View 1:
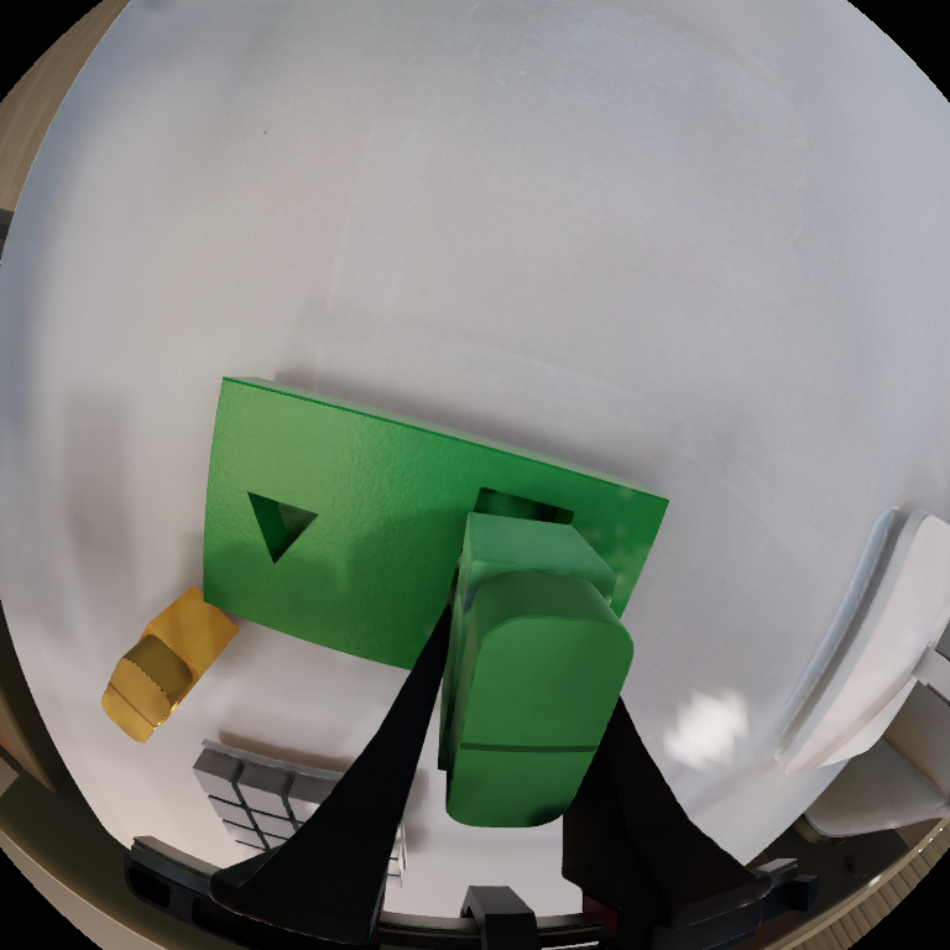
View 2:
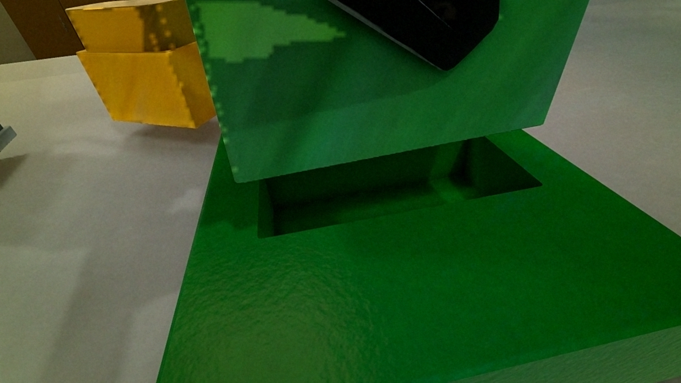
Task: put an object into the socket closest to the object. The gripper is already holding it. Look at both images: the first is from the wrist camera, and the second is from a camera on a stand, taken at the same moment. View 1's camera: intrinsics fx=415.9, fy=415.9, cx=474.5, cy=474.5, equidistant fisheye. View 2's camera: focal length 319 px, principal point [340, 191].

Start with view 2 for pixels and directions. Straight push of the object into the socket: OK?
No. Swing the object's back end 3° left, pivoting on its leading end. Twist it 7° clockwise, as seen from its back end. Move the object 2.0 mm right and 1.3 mm away from the camera. Then slide it straight in.
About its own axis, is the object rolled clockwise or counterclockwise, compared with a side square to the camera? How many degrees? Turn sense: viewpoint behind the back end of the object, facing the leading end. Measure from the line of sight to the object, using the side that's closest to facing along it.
Counterclockwise, 24°
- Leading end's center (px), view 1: [503, 614]
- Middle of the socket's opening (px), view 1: [499, 585]
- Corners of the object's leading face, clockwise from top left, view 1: [468, 511], [572, 525], [531, 694], [441, 686]
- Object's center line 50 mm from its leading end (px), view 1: [526, 725]
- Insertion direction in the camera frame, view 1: [-0.03, -0.21, 0.98]
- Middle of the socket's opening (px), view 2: [385, 171]
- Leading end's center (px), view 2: [376, 119]
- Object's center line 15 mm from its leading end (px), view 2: [378, 46]
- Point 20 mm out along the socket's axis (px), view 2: [385, 92]
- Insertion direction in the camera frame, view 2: [0.08, 0.79, 0.60]
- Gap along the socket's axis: 14.5 mm
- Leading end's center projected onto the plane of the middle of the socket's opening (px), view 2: [377, 174]
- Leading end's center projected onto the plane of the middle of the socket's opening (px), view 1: [499, 592]
